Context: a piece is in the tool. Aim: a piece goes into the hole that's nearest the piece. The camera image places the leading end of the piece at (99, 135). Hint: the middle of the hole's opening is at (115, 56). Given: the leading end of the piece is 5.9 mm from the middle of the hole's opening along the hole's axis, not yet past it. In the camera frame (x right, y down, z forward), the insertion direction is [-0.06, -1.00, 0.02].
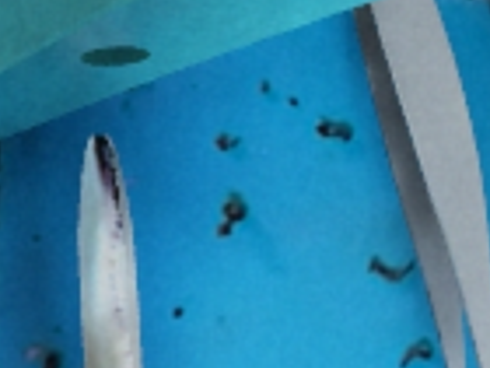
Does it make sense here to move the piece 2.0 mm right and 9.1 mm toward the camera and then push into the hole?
Not yet. Swing the piece's back end 7.1° toward the camera, pivoting on its leading end. Then make that move, and slide it straight in.
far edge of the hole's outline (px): (115, 65)
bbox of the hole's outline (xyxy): [80, 46, 150, 66]
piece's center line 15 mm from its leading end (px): (107, 277)
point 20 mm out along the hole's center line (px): (128, 268)
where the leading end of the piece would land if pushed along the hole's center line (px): (96, 81)
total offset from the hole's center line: 9.4 mm
